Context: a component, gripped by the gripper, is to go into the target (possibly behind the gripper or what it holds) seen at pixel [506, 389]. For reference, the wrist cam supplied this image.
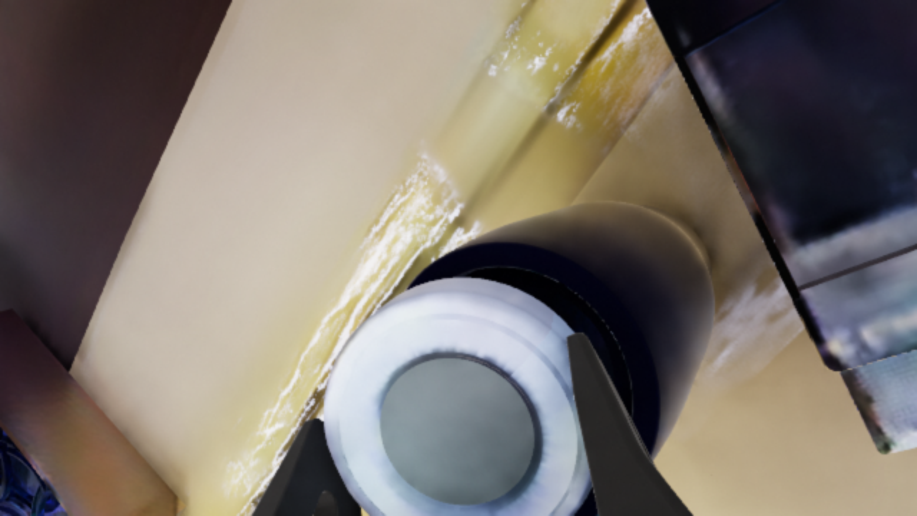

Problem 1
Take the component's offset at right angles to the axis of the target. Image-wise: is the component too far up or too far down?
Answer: Too far up
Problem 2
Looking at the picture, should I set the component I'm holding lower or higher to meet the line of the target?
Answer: lower
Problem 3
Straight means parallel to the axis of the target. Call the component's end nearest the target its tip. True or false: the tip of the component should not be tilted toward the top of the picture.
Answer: True
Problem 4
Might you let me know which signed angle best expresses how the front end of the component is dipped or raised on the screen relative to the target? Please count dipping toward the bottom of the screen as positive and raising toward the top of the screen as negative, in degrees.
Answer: -2.3°
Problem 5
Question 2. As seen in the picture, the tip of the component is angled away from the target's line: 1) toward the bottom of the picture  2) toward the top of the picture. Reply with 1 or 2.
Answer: 2
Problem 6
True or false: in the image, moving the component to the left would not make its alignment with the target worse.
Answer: False
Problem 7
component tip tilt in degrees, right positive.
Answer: -14.0
